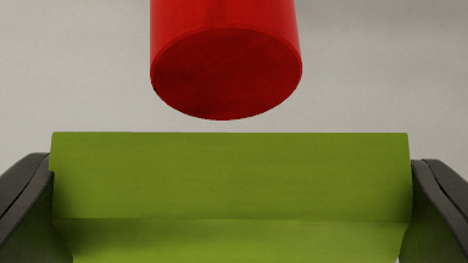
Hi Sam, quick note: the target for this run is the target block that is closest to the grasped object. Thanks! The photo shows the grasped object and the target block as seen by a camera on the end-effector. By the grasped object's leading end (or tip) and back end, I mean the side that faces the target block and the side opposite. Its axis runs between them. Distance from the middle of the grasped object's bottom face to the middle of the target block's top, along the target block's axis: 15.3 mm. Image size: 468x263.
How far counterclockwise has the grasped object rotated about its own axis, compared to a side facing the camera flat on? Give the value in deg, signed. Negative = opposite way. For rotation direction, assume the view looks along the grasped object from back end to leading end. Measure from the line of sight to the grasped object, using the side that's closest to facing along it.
1
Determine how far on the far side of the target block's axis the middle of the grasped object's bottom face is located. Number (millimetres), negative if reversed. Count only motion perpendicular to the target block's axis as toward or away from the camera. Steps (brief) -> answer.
Leading end at (229, 164), target block at (226, 76)
Gap along the axis ≈ 15.3 mm
Pushed straight on, it lands at (224, 86)
Its miss has a component of 9.3 px farther from the camera
Scale that way ≈ 3.87 px/mm
Offset = 9.3 / 3.87 = 2.4 mm
=> 2.4
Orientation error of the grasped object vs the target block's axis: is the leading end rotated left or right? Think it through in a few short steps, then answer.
Leading end at (229, 164)
10 mm back along its center line: (229, 228)
If it were straight, that would be at (233, 222)
The difference has a component of 4.3 px left
At about 6.82 px/mm, that's 4.3 / 6.82 = 0.6 mm
Its back end leans asin(0.6 / 10) = 3° that way, so its leading end points right
=> right
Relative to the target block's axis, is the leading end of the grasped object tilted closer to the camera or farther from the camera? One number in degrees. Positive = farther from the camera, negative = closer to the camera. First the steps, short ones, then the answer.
If it were straight, the grasped object would be seen about 56° from end-on
It's seen about 68° from end-on
Its back end leans 68 - 56 = 12° farther from the camera, so its leading end points closer to the camera
=> -12
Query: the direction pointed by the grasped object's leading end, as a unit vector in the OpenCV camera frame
[0.02, -0.89, 0.46]
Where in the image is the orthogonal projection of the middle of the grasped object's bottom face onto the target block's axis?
(231, 155)
